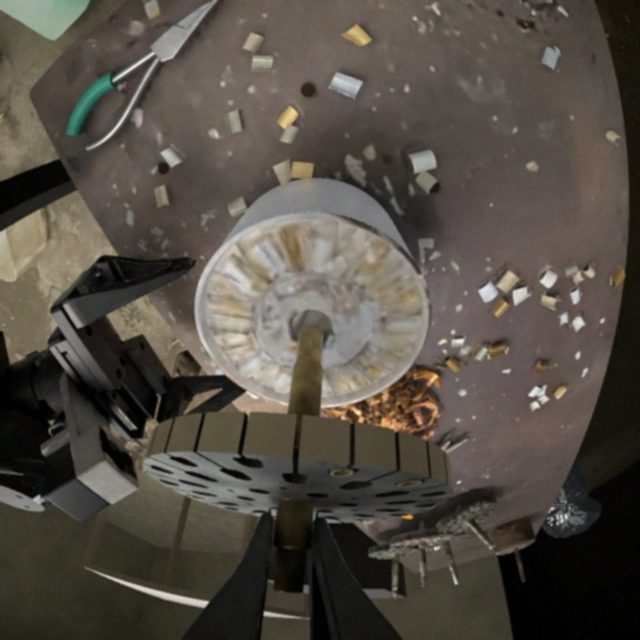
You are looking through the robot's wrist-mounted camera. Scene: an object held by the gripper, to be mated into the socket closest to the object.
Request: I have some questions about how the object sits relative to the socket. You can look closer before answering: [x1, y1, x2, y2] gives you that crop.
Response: [230, 280, 380, 430]
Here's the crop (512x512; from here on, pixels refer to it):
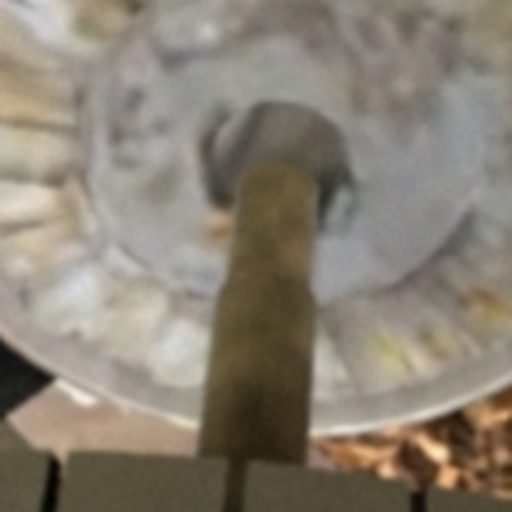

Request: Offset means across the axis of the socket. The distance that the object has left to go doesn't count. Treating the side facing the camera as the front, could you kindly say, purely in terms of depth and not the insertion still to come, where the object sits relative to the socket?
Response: Behind it

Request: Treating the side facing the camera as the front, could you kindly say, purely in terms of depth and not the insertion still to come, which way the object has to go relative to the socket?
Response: Toward the front

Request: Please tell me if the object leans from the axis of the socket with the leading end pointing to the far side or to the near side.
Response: Near side

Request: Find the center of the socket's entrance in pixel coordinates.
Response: (279, 168)

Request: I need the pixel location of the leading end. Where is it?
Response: (277, 188)

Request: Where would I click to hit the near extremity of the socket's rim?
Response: (283, 102)

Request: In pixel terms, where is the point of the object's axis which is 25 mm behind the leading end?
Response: (265, 319)

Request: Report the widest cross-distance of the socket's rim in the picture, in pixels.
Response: 156 px

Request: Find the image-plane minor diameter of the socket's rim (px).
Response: 124 px

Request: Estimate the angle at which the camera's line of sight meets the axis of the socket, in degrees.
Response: 37°

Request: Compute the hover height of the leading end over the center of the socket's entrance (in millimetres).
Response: 2.1 mm

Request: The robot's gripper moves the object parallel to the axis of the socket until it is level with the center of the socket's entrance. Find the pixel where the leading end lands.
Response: (278, 180)

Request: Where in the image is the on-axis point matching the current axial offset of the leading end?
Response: (279, 175)
